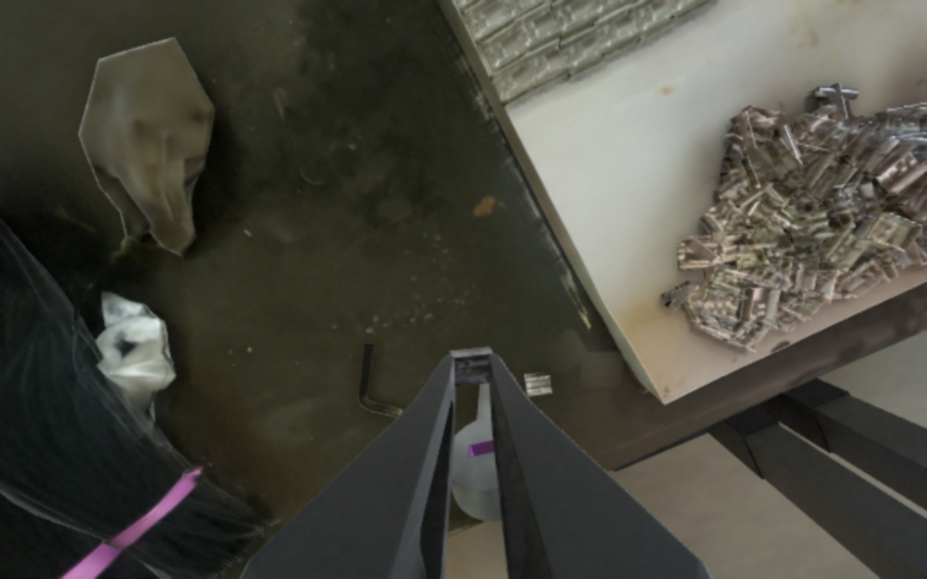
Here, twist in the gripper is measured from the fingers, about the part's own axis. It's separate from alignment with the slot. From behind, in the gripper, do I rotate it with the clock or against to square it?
with
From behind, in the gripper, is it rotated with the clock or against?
against
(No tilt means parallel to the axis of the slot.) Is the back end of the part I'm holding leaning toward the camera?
Yes.
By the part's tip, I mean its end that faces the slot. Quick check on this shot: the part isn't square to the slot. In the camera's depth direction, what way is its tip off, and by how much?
Away from the camera, 4°
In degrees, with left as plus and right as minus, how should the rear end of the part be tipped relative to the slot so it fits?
+14°
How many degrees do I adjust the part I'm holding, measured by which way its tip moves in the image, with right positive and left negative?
14°
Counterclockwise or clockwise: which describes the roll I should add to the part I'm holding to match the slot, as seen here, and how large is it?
Clockwise, 12°.
